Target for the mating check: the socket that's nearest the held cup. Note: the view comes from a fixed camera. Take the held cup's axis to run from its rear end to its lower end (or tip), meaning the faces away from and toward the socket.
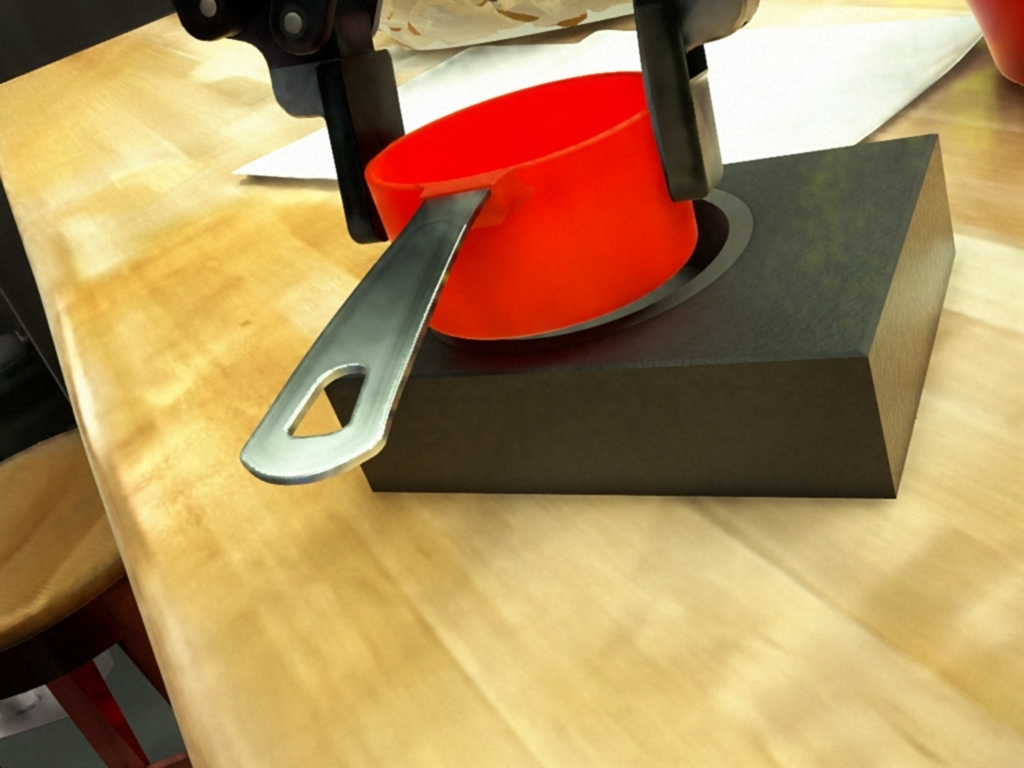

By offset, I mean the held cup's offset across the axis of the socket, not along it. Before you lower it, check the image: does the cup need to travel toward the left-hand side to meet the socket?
No
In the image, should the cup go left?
No
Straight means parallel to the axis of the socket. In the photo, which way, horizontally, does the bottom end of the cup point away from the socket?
Left
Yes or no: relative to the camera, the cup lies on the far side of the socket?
No
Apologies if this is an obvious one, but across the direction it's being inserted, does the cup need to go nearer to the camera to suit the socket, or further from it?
further
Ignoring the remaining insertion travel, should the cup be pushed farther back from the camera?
Yes.
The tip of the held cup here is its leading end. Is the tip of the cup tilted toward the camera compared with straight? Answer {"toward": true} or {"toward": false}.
{"toward": true}
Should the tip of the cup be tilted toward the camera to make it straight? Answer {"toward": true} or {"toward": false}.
{"toward": false}
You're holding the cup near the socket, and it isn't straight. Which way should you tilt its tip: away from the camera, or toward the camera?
away
